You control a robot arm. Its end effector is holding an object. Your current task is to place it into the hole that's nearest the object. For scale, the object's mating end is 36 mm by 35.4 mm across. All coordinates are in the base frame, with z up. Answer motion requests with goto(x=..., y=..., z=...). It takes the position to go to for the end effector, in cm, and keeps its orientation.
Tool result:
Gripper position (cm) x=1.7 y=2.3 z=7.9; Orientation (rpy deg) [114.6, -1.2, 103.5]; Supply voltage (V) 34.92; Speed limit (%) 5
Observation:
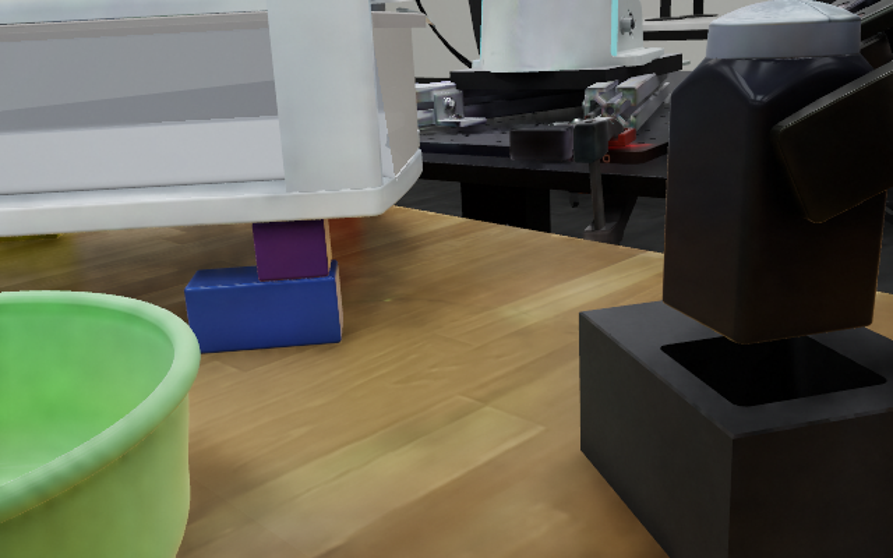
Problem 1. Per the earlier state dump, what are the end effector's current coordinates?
x=1.7 y=2.3 z=7.9
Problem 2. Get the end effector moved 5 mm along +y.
goto(x=1.7, y=2.8, z=7.9)
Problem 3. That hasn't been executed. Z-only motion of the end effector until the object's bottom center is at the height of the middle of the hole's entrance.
goto(x=1.7, y=2.3, z=6.6)
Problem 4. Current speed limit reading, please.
5%
